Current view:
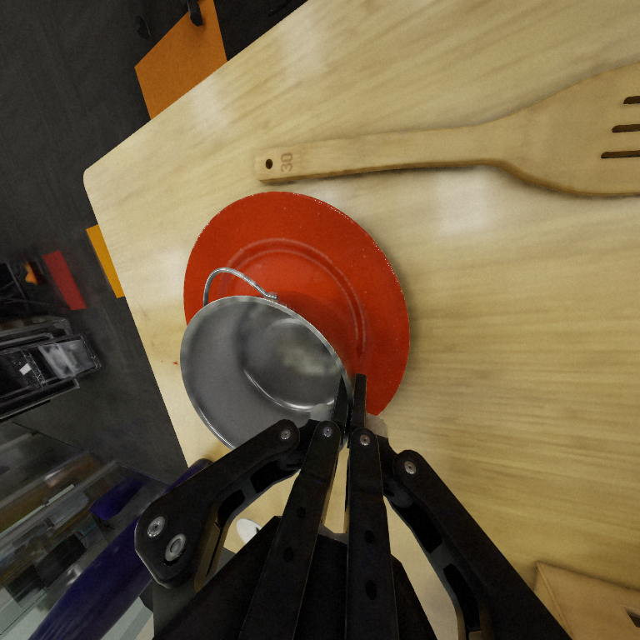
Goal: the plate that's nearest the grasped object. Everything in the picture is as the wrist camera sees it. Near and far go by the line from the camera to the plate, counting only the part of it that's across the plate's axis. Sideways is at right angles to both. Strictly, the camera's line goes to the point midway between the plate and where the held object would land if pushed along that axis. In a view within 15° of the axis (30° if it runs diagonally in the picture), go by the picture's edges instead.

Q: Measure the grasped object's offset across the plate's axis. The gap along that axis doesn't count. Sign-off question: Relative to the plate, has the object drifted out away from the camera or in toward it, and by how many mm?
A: In toward the camera, 24 mm
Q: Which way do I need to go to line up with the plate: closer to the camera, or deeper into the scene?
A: Deeper into the scene.
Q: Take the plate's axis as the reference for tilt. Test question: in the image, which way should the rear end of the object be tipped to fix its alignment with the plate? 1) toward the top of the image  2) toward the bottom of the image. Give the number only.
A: 1
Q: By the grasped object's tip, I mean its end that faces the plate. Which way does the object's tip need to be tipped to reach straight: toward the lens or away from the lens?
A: Toward the lens, by 3.1°.
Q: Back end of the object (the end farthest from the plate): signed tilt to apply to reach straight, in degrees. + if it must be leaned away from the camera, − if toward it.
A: 3.1°
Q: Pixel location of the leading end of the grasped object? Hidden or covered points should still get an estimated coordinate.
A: (293, 354)
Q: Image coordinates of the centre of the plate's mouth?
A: (272, 333)
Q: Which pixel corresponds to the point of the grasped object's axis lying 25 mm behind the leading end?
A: (279, 368)
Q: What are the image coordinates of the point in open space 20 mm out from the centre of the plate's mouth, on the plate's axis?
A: (260, 340)
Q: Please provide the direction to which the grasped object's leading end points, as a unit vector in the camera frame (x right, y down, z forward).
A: [0.29, -0.26, 0.92]
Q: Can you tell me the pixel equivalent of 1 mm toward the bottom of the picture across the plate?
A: 1.0
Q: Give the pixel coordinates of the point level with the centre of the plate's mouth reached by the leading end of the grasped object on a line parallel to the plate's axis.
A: (304, 345)
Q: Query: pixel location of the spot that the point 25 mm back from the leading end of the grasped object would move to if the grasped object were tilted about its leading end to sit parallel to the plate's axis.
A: (277, 368)
